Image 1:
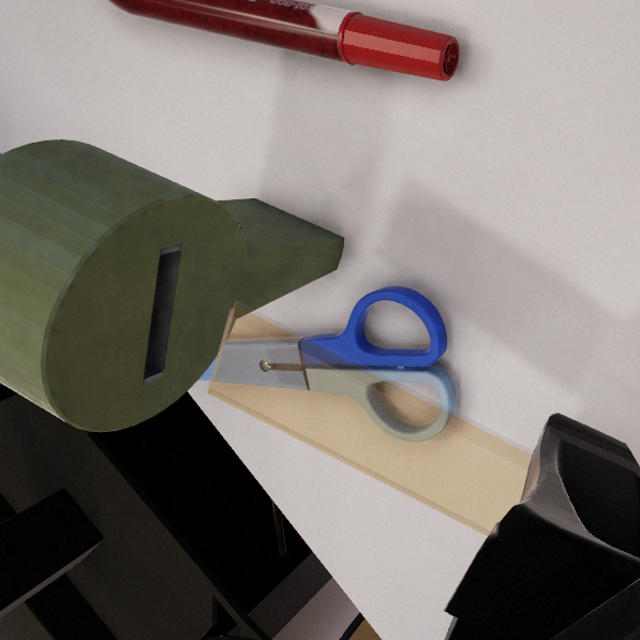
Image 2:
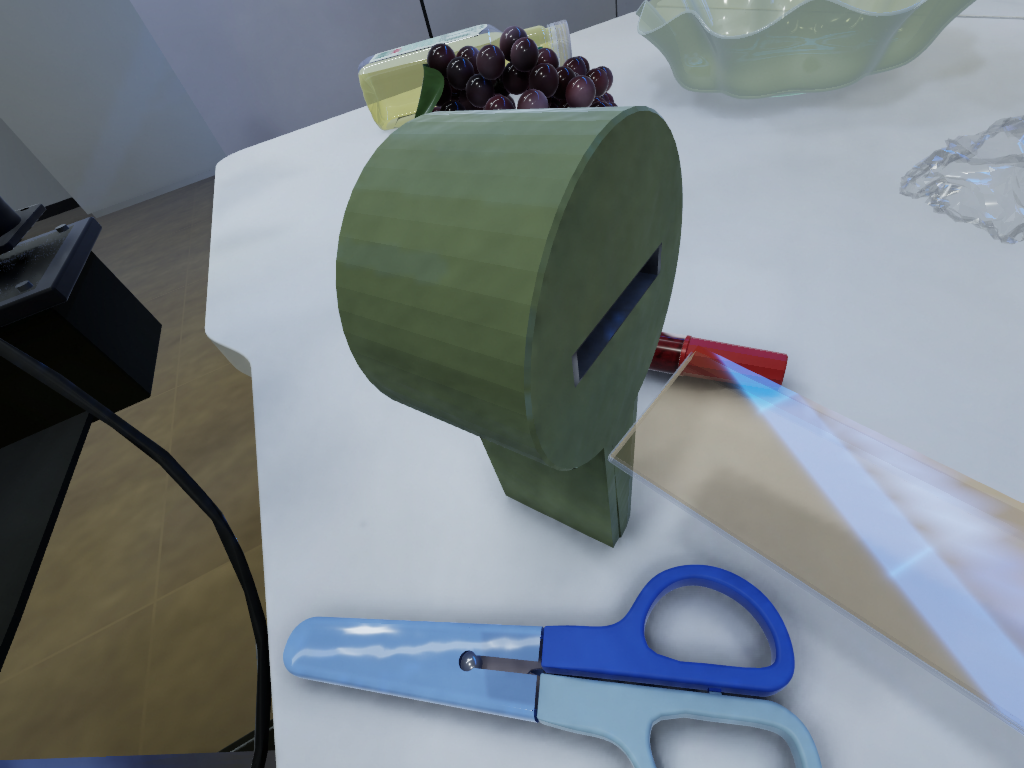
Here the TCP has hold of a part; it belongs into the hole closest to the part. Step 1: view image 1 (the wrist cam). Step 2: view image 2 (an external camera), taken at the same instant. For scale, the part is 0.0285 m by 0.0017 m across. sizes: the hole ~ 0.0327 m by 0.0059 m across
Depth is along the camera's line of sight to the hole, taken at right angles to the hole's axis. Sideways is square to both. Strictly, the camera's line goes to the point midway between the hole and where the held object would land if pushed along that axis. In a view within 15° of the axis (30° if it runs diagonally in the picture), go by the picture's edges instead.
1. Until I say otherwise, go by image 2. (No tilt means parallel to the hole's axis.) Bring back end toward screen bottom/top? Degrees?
Toward screen top, 13°
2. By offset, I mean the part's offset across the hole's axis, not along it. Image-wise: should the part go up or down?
Up
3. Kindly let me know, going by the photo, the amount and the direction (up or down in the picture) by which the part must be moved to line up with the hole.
Up, 13.4 mm
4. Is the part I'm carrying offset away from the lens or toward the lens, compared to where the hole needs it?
It's offset away from the lens.
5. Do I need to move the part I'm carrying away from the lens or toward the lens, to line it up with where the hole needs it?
I need to move it toward the lens.
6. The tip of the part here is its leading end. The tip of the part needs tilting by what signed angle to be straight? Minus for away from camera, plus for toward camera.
-2°
